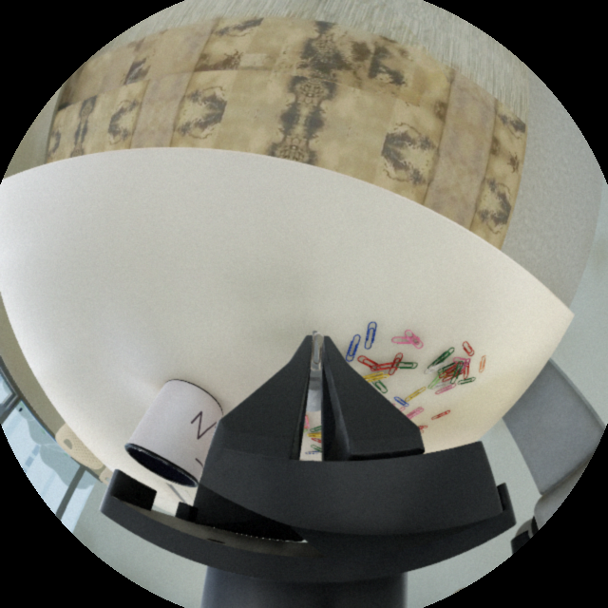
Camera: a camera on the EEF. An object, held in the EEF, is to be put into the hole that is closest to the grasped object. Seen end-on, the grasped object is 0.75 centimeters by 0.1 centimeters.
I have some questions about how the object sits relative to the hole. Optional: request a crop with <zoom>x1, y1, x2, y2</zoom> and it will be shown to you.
<zoom>260, 310, 360, 410</zoom>
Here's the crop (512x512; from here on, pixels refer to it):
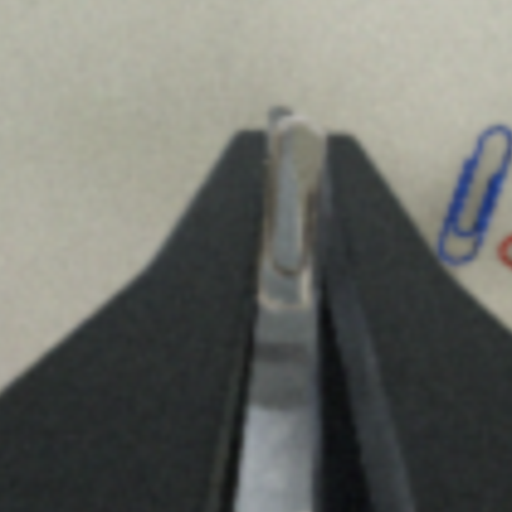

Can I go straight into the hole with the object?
No. Twist the object 16° counterclockwise, as seen from its rear end. Then push it straight in.

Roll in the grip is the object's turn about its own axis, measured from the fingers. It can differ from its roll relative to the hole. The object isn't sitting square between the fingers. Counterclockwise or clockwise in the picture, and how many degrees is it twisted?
Clockwise, 16°

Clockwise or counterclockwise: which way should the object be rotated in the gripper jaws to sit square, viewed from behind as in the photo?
Counterclockwise

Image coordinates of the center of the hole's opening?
(276, 352)

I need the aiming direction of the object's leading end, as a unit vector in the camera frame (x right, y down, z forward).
[-0.03, 0.89, 0.45]

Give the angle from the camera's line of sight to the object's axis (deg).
47

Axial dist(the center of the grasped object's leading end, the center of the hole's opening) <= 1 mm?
No

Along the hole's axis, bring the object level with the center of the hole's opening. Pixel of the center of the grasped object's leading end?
(278, 357)

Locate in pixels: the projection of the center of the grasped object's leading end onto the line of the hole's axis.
(280, 307)
